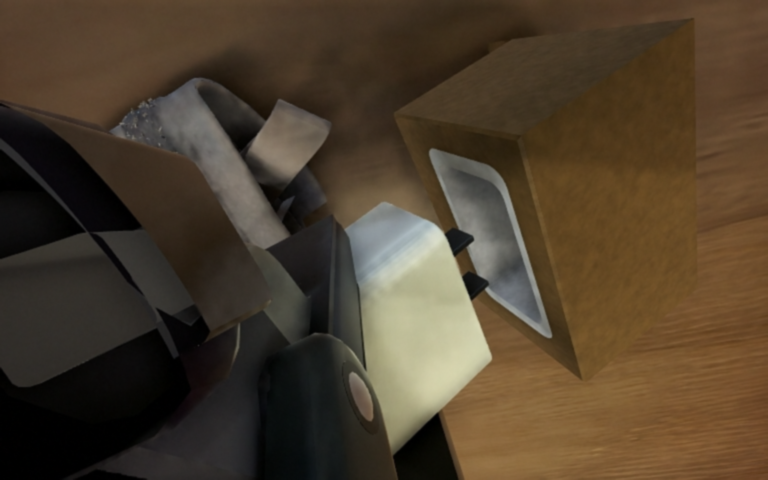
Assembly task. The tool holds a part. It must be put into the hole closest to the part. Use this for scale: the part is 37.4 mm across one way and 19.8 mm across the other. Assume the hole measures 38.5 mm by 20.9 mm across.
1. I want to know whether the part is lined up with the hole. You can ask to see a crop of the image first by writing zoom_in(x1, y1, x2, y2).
zoom_in(290, 100, 610, 420)
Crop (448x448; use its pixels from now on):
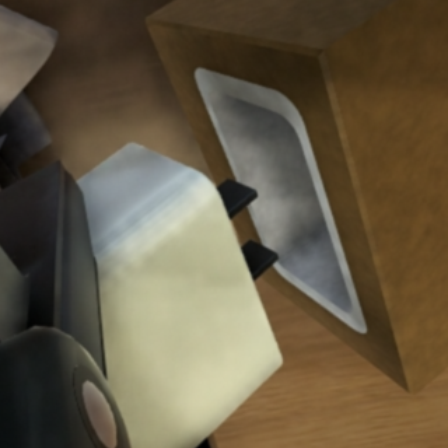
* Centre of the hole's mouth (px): (281, 205)
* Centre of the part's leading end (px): (254, 218)
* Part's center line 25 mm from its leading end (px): (126, 327)
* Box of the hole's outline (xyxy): [203, 86, 357, 321]
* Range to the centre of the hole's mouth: 8.9 cm
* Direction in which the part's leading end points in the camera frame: [0.76, -0.58, 0.28]
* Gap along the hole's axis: 5.5 mm
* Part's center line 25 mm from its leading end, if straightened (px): (117, 318)
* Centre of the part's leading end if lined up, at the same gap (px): (253, 225)
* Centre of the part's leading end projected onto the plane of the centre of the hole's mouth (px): (282, 198)

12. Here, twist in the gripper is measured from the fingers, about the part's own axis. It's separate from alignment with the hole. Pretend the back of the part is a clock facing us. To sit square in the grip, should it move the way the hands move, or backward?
It should move backward, 8.2°.

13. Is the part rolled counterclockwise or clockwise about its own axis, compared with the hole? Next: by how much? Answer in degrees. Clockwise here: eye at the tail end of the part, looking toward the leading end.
Clockwise, 2.4°

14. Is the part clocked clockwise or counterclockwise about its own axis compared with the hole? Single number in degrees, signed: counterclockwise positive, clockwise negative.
-2.4

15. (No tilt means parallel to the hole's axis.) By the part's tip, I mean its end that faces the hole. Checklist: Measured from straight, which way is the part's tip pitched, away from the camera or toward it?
The tip is pitched 6.3° away from the camera.

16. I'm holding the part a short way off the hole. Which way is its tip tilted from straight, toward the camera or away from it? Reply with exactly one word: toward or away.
away

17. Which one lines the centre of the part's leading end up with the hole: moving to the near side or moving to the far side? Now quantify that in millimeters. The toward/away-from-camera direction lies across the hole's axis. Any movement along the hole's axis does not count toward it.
Far side, 2.3 mm

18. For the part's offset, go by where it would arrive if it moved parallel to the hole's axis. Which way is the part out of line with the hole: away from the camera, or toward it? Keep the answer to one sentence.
It is out of line toward the camera.

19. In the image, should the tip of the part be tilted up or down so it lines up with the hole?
down

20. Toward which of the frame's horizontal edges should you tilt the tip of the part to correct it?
Toward the bottom edge
